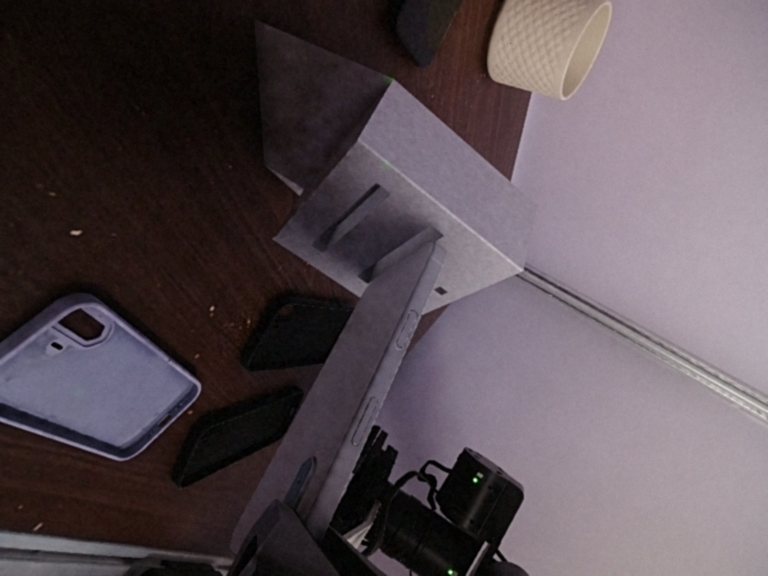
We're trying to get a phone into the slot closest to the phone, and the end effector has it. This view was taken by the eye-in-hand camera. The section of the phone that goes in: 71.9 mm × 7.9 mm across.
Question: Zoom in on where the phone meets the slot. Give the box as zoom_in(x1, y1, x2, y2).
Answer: zoom_in(250, 136, 690, 576)
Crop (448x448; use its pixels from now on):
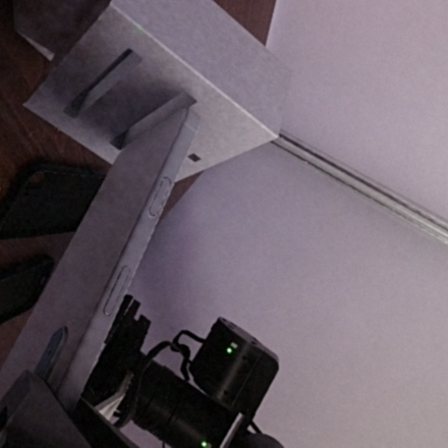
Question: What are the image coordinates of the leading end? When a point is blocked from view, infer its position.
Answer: (159, 129)
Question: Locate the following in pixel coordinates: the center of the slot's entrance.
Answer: (148, 124)
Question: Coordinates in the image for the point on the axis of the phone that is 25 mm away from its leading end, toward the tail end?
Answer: (140, 167)
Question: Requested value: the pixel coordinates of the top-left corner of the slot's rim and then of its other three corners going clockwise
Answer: (108, 142), (184, 90), (198, 101), (119, 150)
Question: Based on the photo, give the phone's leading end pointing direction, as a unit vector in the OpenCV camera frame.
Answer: [0.39, -0.76, 0.52]
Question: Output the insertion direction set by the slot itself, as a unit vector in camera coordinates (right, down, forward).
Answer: [0.33, -0.78, 0.52]
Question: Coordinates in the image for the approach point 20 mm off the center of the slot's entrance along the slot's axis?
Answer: (135, 154)
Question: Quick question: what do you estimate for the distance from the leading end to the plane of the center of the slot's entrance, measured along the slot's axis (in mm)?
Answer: 3.0 mm
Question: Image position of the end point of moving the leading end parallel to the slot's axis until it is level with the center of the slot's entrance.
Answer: (161, 125)
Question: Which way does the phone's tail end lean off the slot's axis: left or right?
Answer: left
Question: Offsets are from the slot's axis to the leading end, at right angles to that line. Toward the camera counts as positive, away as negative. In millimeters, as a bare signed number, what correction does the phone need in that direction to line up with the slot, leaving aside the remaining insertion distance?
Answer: -3.6
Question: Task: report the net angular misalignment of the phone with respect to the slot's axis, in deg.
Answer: 4°
